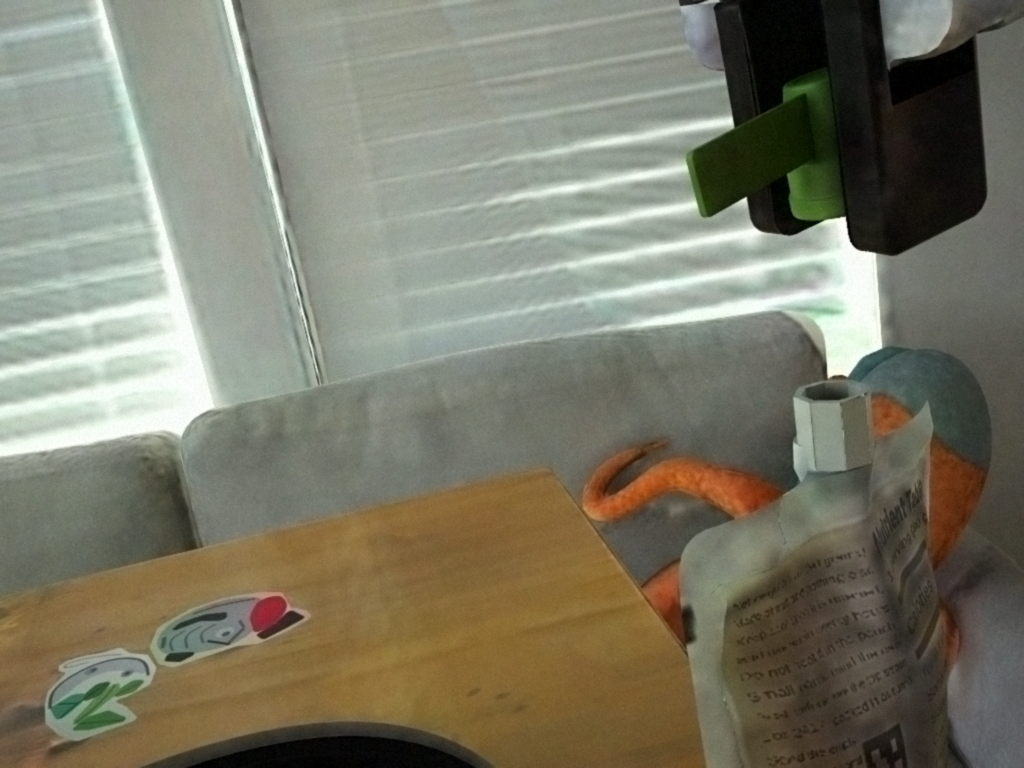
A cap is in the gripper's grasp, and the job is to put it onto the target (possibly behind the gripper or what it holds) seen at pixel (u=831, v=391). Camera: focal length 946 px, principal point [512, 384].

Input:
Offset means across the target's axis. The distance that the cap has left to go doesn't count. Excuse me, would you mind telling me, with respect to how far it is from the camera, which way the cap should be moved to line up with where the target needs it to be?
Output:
Farther from the camera

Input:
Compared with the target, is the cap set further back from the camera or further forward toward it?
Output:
Further forward

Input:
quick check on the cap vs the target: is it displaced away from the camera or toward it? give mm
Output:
toward the camera, 1.9 mm

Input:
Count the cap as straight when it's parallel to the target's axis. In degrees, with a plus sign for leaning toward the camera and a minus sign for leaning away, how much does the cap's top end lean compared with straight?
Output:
+5.8°

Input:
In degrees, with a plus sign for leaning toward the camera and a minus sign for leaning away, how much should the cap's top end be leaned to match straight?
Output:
-5.8°

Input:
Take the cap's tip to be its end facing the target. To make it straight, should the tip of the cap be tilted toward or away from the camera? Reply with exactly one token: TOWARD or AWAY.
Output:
TOWARD

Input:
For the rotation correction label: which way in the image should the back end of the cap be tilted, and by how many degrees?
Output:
Right, 7.3°

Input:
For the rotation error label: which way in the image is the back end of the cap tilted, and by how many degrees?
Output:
Left, 7.3°

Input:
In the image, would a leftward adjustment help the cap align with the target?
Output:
Yes

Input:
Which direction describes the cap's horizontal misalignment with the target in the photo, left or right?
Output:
Right
